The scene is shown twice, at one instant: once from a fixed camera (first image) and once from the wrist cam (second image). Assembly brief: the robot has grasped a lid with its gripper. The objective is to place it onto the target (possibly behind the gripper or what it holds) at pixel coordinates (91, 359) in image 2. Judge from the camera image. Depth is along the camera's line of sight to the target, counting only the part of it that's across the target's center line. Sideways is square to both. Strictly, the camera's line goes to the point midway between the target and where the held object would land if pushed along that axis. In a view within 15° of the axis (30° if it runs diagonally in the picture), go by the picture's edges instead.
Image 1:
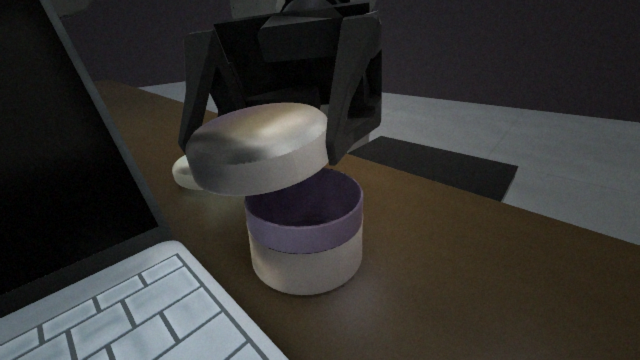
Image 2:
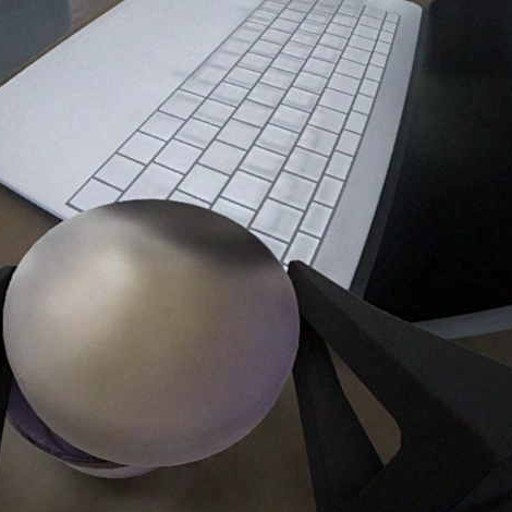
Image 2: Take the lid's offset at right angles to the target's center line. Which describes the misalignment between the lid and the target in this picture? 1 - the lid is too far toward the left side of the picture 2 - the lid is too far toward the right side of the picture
2
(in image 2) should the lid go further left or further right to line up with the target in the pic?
further left
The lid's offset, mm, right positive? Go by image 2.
17.8 mm
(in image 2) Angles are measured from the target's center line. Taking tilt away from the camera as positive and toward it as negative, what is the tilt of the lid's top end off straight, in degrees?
+4°
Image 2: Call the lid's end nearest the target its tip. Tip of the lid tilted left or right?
Left
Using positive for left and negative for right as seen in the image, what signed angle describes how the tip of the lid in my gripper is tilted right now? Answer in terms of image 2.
7°
